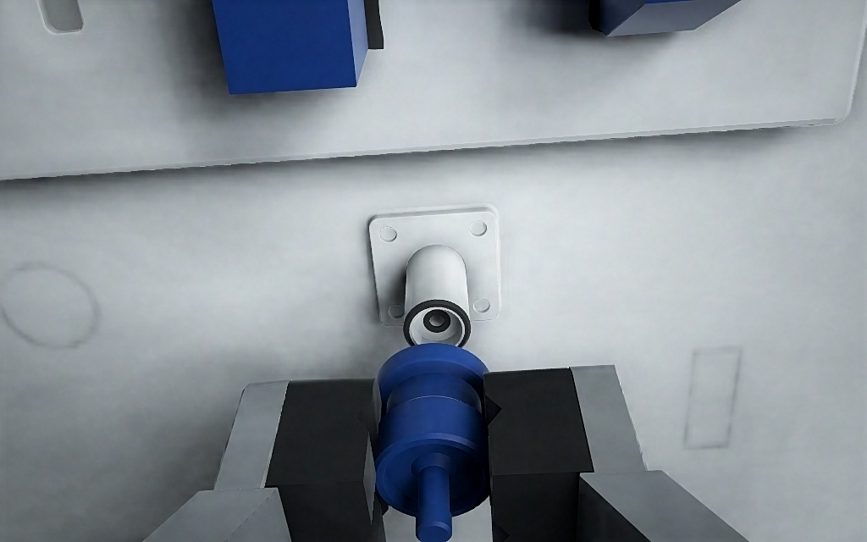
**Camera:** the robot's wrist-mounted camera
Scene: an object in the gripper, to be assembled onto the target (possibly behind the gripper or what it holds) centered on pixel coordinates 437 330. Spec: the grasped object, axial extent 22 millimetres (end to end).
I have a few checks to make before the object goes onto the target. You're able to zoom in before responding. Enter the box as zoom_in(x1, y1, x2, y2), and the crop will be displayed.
zoom_in(180, 122, 600, 542)
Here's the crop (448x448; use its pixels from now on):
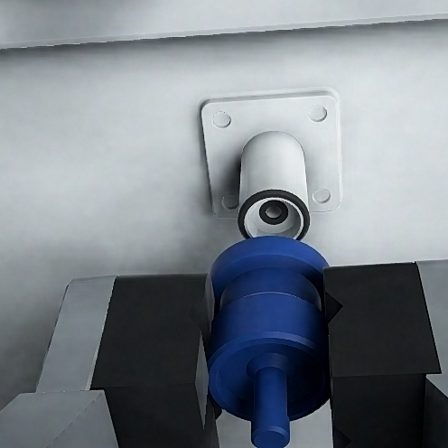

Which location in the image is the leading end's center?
x=270, y=282

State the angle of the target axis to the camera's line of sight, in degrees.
32.9

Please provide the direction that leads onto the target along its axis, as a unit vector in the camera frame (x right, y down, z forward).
[-0.01, -0.48, 0.88]

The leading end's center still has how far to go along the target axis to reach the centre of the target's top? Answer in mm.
3.2 mm

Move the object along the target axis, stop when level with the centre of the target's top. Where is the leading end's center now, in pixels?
x=270, y=265

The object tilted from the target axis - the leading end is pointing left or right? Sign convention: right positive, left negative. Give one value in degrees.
0.5

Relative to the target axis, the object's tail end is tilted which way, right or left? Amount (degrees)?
0.5° left

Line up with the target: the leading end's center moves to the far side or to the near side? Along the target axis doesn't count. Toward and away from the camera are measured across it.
Near side

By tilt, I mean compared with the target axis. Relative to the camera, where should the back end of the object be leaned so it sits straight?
Toward the camera

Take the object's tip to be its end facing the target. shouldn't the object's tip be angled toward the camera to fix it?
no
